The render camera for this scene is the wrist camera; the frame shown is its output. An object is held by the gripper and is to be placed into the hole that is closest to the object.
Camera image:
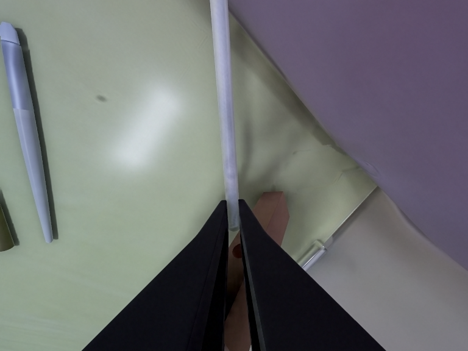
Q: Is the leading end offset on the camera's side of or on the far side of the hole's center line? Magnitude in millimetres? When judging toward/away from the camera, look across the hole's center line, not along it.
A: 3.5 mm to the far side
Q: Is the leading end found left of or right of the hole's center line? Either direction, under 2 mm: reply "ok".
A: ok
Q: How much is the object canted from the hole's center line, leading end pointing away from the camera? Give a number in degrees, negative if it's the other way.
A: -1
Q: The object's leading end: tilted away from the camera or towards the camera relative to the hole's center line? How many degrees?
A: 1 deg towards
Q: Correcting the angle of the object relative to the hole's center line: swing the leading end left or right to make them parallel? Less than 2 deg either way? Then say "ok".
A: right
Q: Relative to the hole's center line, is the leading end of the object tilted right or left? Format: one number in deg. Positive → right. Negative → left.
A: -16
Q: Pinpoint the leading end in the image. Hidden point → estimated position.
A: [234, 229]
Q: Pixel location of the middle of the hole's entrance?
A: [240, 250]
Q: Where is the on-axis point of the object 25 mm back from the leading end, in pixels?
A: [231, 189]
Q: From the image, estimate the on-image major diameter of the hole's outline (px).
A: 18
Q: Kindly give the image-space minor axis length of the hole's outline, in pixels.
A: 14
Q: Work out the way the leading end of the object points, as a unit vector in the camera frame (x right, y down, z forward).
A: [0.06, 0.97, 0.25]
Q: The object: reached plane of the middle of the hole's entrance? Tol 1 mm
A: no
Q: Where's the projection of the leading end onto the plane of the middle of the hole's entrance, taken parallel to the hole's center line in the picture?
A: [240, 245]
